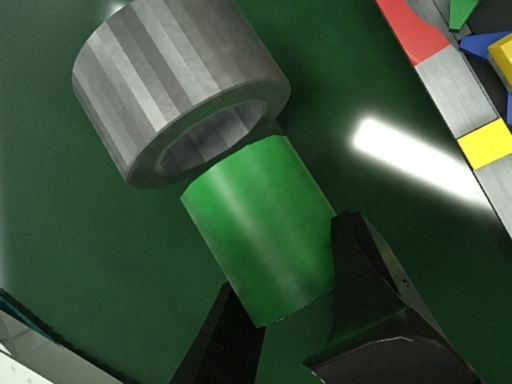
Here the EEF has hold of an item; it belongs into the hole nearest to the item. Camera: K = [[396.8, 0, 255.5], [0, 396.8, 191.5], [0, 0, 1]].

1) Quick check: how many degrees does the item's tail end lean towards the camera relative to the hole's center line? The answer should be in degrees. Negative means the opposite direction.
0
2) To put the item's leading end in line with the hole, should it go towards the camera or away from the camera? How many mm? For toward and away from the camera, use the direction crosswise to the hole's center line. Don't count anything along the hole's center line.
Away, 4.6 mm
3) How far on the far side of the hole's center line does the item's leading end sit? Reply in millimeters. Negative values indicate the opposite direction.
-4.6
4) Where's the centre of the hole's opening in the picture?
(212, 139)
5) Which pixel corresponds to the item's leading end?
(233, 169)
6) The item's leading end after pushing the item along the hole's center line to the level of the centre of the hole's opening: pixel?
(212, 135)
